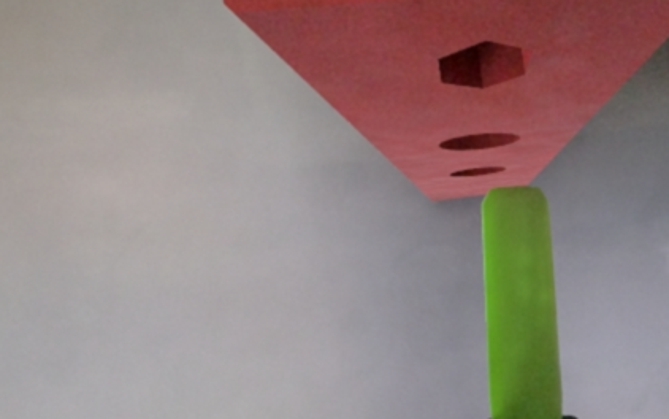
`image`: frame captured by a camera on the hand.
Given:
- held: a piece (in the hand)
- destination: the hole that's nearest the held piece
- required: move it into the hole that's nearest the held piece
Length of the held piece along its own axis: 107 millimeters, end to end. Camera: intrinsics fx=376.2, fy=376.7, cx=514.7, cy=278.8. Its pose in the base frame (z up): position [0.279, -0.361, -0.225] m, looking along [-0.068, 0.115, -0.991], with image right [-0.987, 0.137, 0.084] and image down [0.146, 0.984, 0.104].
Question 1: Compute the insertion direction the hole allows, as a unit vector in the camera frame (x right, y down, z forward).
[-0.14, -0.98, -0.12]
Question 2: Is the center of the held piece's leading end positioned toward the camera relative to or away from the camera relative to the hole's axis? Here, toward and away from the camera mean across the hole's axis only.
toward
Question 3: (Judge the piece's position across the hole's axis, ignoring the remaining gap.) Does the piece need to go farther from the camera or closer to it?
Farther from the camera, by 10 mm.
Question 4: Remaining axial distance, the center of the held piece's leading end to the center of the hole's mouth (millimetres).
14 mm
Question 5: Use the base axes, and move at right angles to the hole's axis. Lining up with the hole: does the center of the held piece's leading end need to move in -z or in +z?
-z
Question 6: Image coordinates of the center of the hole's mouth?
[479, 142]
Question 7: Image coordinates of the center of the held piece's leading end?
[514, 189]
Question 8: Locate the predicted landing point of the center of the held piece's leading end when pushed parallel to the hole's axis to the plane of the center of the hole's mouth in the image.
[506, 127]
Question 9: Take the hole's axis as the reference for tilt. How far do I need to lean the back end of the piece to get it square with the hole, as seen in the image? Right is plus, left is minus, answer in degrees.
5°
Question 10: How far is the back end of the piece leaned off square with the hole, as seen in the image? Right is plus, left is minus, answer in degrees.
-5°
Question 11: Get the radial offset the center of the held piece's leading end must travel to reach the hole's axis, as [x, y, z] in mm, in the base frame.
[6.1, 0.0, -10.0]
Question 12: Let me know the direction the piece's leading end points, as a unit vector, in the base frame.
[-0.09, -1.00, -0.05]
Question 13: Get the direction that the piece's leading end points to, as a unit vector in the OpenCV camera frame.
[-0.06, -1.00, -0.06]
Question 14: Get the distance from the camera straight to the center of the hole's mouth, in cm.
10.1 cm
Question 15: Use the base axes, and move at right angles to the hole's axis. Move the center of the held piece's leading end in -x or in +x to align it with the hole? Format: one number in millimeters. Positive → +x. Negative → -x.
6
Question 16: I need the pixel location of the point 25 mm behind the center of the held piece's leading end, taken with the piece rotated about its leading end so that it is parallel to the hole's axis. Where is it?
[529, 295]
